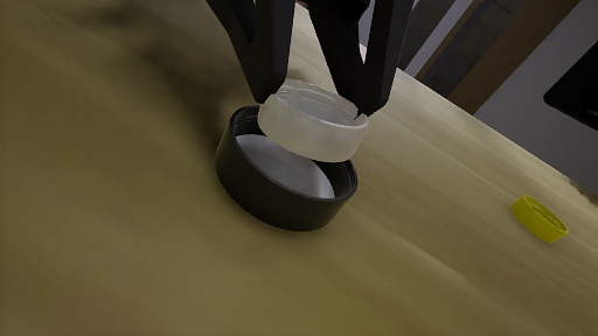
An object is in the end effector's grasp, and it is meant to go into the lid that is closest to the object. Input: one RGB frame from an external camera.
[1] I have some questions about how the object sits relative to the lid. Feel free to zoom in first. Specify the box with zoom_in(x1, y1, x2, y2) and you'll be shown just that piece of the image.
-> zoom_in(140, 30, 370, 260)
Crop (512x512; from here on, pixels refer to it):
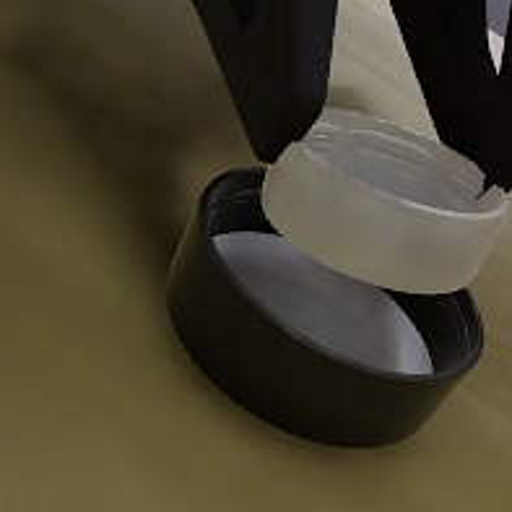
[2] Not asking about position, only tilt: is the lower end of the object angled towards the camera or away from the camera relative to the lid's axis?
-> Towards
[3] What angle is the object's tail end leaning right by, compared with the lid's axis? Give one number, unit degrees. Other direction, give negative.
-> -9
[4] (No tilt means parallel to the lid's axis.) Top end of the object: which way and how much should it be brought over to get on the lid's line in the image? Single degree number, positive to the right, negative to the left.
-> 9°
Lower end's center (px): (369, 232)
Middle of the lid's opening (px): (351, 261)
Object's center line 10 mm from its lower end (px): (396, 164)
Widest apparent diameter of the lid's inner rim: 304 px
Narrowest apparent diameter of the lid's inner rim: 148 px
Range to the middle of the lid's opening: 9.4 cm
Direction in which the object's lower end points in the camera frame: [-0.33, 0.81, 0.49]
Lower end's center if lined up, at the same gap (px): (368, 233)
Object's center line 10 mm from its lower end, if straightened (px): (407, 171)
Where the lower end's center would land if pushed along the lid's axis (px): (351, 260)
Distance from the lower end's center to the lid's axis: 0.3 mm
